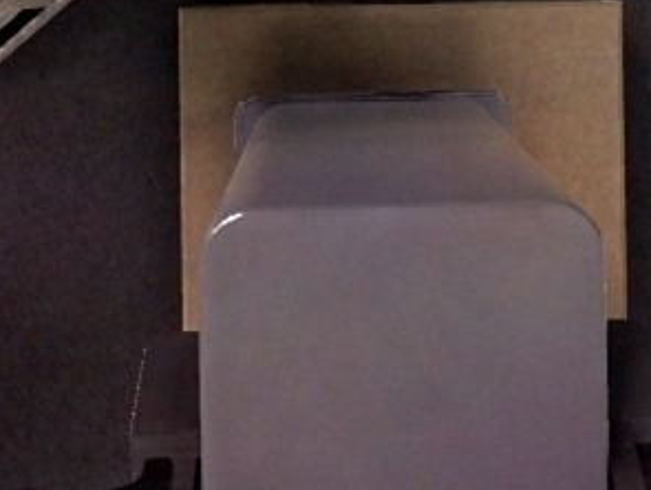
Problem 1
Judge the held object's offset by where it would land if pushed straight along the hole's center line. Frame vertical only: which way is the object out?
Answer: Toward the top
